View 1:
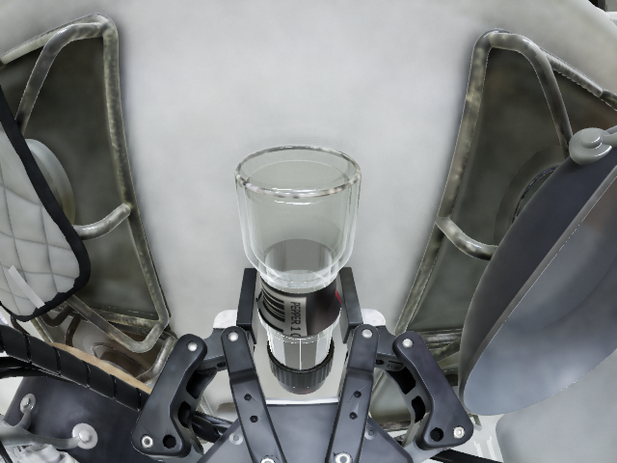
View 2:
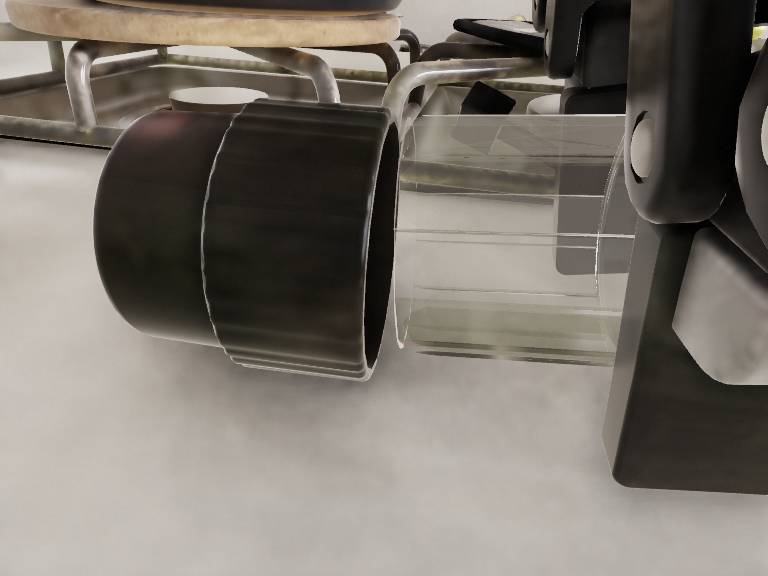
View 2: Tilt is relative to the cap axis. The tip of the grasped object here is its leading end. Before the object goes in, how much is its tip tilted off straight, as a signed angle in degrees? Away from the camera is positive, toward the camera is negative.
+2°

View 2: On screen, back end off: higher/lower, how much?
Higher, 3°

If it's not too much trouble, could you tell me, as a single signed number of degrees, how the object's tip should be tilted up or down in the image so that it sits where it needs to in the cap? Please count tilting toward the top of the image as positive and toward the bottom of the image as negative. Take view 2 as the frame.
+3°

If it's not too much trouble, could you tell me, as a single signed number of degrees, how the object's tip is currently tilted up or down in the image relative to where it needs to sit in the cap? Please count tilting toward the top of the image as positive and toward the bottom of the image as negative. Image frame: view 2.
-3°

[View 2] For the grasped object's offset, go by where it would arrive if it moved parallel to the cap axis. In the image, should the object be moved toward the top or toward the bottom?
Bottom
